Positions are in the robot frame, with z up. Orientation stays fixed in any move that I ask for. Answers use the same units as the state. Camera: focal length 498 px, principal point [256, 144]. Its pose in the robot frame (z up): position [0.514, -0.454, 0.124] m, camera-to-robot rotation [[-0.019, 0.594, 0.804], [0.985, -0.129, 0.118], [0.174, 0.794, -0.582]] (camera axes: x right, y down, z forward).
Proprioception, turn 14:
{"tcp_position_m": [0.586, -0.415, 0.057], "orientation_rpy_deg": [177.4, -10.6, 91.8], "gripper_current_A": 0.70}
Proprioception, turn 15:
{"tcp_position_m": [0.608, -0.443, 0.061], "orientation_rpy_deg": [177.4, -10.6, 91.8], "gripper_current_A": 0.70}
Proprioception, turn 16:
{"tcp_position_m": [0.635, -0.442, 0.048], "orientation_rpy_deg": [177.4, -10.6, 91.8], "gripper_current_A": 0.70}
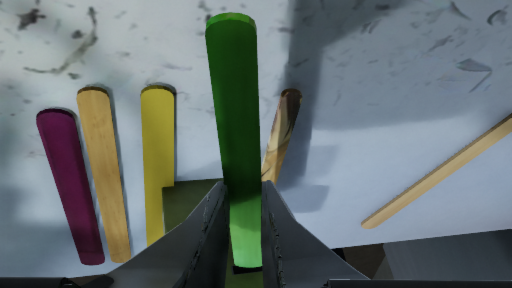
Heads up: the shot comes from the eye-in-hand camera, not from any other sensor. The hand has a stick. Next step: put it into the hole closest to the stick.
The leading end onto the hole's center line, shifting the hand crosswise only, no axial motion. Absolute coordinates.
[0.635, -0.441, 0.048]
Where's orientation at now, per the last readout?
[177.4, -10.6, 91.8]
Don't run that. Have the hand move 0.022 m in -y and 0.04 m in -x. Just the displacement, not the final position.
[-0.040, -0.022, 0.000]
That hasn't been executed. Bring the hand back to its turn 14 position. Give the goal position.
[0.586, -0.415, 0.057]
